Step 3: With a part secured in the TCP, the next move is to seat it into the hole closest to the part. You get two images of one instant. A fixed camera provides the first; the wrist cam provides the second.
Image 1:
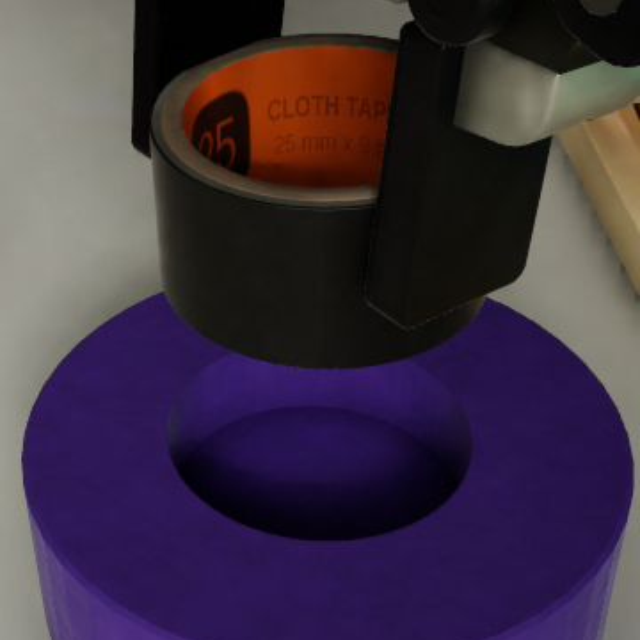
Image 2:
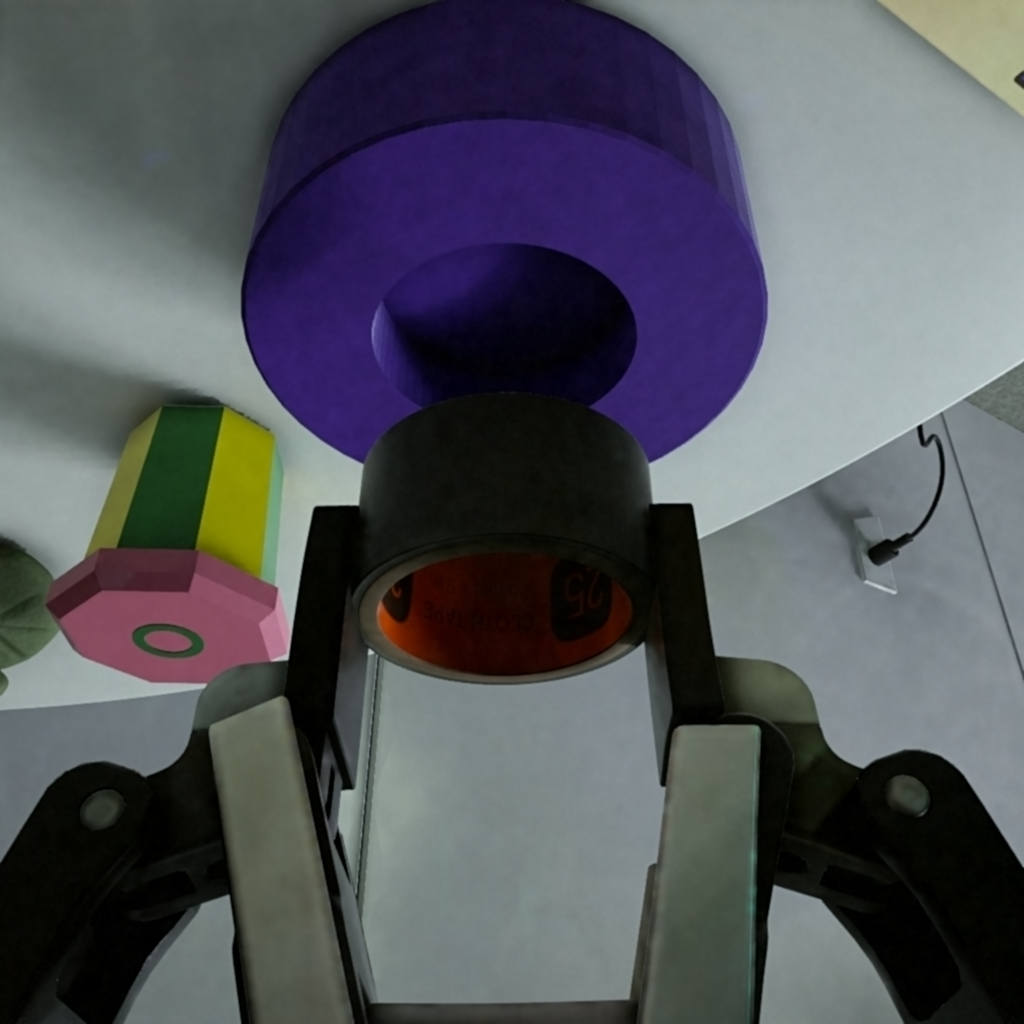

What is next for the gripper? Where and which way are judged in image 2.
It's lined up and straight, so guide it straight in.
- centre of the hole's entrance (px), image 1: [316, 431]
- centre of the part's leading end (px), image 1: [321, 268]
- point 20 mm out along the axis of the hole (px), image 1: [317, 331]
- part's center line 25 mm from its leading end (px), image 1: [324, 114]
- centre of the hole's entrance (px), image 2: [504, 344]
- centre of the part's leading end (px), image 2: [506, 483]
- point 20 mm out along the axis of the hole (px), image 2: [503, 429]
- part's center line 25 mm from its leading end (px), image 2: [506, 618]
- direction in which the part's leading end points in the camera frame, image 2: [-0.01, -0.82, 0.57]
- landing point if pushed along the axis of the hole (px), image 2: [506, 344]
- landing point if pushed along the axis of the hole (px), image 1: [318, 432]
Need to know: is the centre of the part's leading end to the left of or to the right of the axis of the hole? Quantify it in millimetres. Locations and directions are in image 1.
right, 0.4 mm
